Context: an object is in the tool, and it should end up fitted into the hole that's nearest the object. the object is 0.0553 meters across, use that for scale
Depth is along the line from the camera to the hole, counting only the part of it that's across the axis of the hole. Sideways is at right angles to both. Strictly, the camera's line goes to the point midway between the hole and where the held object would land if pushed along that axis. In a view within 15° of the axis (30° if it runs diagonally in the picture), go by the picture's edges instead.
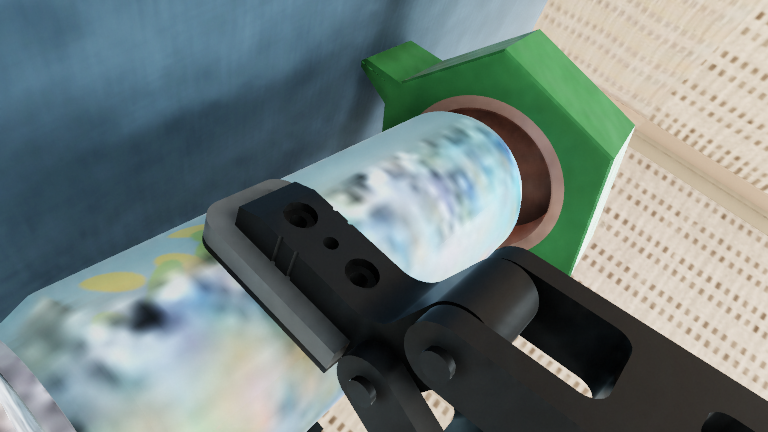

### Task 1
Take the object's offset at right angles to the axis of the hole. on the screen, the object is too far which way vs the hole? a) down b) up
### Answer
b
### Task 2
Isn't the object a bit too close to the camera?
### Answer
No
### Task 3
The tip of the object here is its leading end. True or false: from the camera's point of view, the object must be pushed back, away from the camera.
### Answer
False
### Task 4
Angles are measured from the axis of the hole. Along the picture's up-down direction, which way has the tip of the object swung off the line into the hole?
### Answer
Downward
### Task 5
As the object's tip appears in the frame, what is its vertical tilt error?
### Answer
Tip tilted down
